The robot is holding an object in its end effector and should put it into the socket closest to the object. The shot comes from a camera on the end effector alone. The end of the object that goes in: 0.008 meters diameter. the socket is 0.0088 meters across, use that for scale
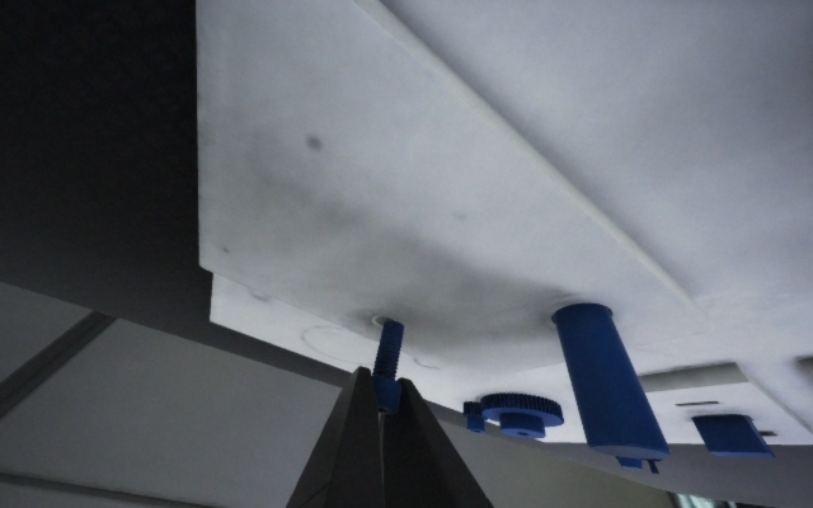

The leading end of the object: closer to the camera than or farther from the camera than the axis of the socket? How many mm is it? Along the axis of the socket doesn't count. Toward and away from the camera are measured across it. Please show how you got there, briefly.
Leading end at [394, 325], socket at [385, 322]
Gap along the axis ≈ 7.1 mm
Pushed straight in, it lands at [397, 309]
Its miss has a component of 14.8 px closer to the camera
Scale that way ≈ 1.14 px/mm
Offset = 14.8 / 1.14 = 13.0 mm
So: 13.0 mm closer
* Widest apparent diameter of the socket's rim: 20 px
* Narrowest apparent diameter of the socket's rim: 9 px
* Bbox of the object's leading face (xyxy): [383, 320, 404, 330]
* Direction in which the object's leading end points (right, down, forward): [0.15, -0.73, 0.67]
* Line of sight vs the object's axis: 64°
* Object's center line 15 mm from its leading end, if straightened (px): [385, 366]
